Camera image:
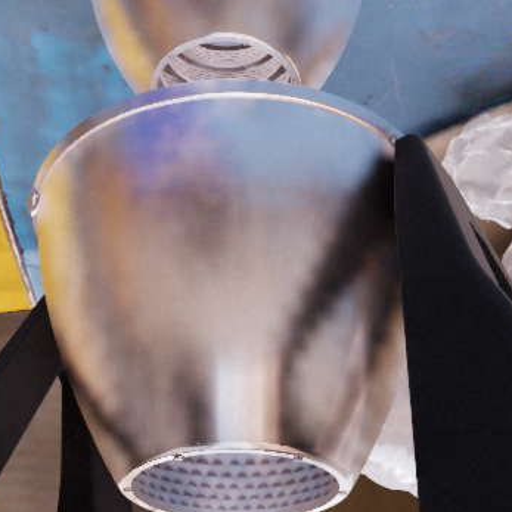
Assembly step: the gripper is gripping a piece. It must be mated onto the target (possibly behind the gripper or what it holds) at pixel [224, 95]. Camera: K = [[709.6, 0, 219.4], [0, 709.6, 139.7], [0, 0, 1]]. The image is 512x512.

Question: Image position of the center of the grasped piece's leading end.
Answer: (233, 225)
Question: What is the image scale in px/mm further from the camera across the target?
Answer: 3.5
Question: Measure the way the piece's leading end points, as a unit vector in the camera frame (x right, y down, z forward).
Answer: [0.01, -0.73, 0.68]
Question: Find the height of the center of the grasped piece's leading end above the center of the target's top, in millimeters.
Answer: 31 mm
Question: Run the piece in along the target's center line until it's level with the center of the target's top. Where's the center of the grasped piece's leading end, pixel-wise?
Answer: (234, 105)
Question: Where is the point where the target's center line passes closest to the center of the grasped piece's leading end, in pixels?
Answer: (222, 215)
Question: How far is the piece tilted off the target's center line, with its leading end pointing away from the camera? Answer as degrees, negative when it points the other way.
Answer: 0
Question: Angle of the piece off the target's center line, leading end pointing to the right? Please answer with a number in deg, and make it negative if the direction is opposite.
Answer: 0
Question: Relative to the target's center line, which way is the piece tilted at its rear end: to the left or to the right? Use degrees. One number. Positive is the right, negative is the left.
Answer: 0
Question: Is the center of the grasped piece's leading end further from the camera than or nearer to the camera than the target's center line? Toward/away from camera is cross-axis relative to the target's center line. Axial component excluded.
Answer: further
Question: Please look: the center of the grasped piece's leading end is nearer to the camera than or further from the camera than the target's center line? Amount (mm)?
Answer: further, 3 mm
